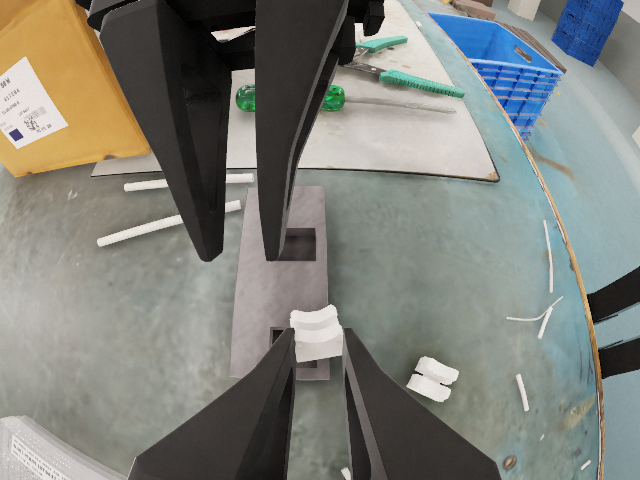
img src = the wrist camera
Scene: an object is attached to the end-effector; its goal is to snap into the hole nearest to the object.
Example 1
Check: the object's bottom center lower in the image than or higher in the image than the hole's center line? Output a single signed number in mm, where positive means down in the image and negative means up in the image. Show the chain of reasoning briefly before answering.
Bottom at (316, 342), hole at (292, 347)
Gap along the axis ≈ 7.3 mm
Pushed straight in, it lands at (317, 344)
Its miss has a component of 2.6 px up in the image
Scale that way ≈ 2.22 px/mm
Offset = 2.6 / 2.22 = 1.2 mm
Answer: -1.2

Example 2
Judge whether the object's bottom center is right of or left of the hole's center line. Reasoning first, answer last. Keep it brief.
Bottom at (316, 342), hole at (292, 347)
Gap along the axis ≈ 7.3 mm
Pushed straight in, it lands at (317, 344)
Its miss has a component of 24.3 px right
Scale that way ≈ 2.28 px/mm
Offset = 24.3 / 2.28 = 10.7 mm
Answer: Right

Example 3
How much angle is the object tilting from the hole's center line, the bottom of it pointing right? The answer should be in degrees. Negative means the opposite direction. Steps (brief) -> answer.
Bottom at (316, 342)
10 mm back along its center line: (316, 328)
If it were straight, that would be at (316, 339)
The difference has a component of 0.4 px left
At about 2.59 px/mm, that's 0.4 / 2.59 = 0.2 mm
Its rear end leans asin(0.2 / 10) = 1° that way, so its bottom points right
Answer: 1

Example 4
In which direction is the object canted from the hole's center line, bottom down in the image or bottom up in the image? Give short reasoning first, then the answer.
Bottom at (316, 342)
10 mm back along its center line: (316, 328)
If it were straight, that would be at (316, 339)
The difference has a component of 11.5 px up in the image
At about 2.51 px/mm, that's 11.5 / 2.51 = 4.6 mm
Its rear end leans asin(4.6 / 10) = 27° that way, so its bottom points down in the image
Answer: Down

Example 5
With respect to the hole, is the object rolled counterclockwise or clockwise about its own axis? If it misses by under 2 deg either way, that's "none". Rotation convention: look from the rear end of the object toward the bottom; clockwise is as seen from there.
Counterclockwise

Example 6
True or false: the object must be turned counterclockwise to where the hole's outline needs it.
False

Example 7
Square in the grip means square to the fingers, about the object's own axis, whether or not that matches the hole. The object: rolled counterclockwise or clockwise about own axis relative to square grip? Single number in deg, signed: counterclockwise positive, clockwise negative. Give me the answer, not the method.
11
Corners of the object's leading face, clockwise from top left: (291, 330), (335, 323), (344, 355), (296, 363)
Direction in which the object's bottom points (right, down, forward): [0.02, 0.82, 0.57]
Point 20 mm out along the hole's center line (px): (287, 340)
